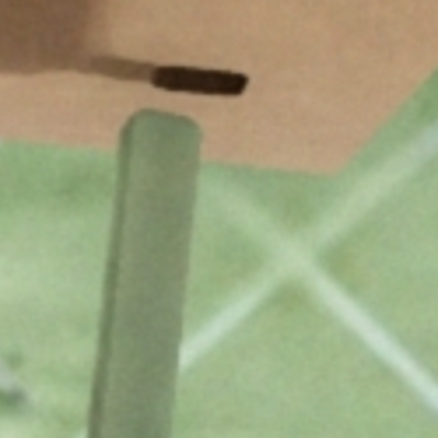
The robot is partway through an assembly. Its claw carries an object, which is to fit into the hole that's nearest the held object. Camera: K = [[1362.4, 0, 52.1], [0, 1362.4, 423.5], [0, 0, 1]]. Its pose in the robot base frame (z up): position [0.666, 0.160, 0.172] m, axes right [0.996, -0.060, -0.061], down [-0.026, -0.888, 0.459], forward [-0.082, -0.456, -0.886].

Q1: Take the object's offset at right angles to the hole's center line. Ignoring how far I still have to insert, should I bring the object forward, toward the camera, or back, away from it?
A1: I should bring it back.

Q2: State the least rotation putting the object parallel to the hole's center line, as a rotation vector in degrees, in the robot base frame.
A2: [11, -1, 0]

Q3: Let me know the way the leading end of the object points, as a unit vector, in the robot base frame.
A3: [0.12, 0.75, -0.65]

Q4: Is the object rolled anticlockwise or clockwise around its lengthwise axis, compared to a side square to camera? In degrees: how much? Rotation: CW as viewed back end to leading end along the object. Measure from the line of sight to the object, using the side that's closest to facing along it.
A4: Clockwise, 15°

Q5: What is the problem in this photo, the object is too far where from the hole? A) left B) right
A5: A

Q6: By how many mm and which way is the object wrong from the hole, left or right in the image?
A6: 2.9 mm left

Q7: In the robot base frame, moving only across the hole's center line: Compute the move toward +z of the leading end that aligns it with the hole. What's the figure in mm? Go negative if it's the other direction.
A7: -1.3

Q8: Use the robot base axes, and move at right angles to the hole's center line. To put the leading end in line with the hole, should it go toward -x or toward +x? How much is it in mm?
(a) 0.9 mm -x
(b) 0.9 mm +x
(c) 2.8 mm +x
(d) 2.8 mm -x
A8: c

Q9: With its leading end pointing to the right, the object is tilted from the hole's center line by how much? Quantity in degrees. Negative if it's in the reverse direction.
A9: 0

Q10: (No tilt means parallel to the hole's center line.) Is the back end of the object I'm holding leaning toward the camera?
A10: Yes.

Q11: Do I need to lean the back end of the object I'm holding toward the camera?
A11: No.

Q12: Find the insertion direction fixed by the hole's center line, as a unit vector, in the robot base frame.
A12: [0.13, 0.86, -0.49]
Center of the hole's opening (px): (198, 81)
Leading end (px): (160, 123)
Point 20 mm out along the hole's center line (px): (174, 306)
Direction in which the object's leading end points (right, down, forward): [0.11, -0.97, 0.22]
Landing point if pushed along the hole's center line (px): (166, 72)
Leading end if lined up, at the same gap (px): (193, 130)
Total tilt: 11°
